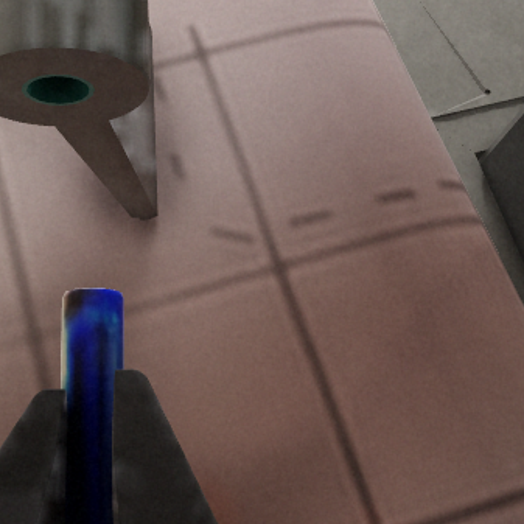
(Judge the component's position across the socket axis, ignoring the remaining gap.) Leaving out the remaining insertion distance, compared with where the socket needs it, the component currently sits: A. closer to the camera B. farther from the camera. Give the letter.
A
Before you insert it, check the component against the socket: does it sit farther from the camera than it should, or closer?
Closer
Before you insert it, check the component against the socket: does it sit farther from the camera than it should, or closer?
Closer
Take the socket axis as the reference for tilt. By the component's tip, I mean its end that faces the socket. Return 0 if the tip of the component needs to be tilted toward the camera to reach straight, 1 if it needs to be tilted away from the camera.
1
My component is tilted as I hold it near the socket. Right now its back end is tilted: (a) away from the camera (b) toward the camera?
a
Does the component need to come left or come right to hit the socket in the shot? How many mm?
Left, 5 mm
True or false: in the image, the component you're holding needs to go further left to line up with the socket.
True
